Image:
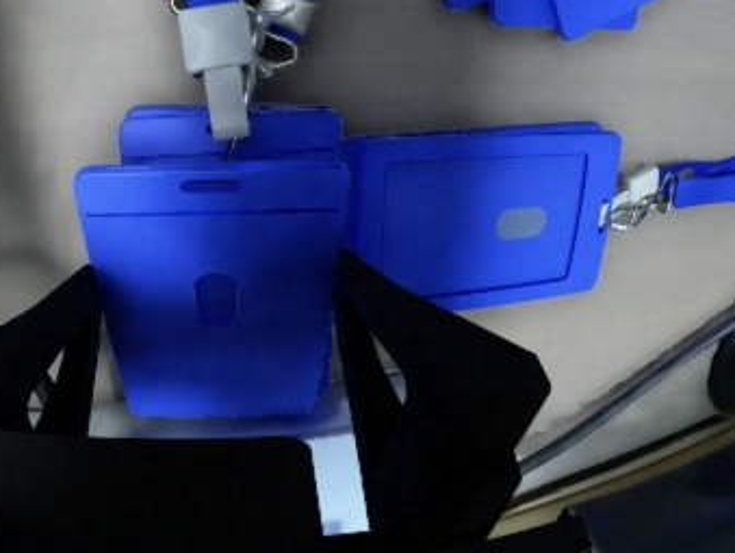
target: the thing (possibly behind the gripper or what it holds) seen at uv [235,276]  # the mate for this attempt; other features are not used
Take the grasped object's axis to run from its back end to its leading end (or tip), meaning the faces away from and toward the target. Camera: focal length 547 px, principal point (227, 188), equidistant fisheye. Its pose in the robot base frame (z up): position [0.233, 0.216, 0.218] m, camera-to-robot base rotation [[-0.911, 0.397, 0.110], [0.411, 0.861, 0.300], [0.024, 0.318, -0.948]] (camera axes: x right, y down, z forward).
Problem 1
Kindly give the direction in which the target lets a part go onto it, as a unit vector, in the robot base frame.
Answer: [0.00, 0.00, -1.00]
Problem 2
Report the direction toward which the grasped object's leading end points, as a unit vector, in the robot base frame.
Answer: [-0.13, -0.26, -0.96]
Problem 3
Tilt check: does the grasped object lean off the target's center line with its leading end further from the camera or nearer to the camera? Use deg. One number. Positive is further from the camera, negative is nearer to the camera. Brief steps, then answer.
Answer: If it were straight, the grasped object would be seen about 32° from end-on
It's seen about 48° from end-on
Its back end leans 48 - 32 = 16° further from the camera, so its leading end points nearer to the camera
=> -16
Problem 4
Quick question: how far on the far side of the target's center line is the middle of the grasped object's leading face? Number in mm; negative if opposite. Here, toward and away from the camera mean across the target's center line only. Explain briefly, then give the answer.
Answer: Leading end at (217, 313), target at (235, 276)
Gap along the axis ≈ 19.0 mm
Pushed straight on, it lands at (216, 283)
Its miss has a component of 6.5 px further from the camera
Scale that way ≈ 2.61 px/mm
Offset = 6.5 / 2.61 = 2.5 mm
=> +2.5
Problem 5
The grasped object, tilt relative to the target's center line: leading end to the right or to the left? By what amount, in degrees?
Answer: 1 degree right
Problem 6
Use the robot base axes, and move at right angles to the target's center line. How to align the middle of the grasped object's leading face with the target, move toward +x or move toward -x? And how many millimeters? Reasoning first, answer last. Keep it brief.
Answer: Move to the right ≈ 6.4 mm, along [-0.93, 0.38, 0.00]
Move further from the camera ≈ -2.5 mm, along [0.38, 0.93, 0.00]
x: 6.4 × -0.93 + -2.5 × 0.38 = -6.9 mm
=> 6.9 mm -x
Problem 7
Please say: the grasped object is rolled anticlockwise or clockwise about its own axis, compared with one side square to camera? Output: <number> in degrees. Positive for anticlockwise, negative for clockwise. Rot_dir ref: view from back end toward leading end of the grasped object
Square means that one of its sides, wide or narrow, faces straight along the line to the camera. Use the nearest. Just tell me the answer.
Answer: +2
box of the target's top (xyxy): [115, 109, 342, 404]
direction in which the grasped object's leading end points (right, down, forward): [-0.01, -0.58, 0.82]
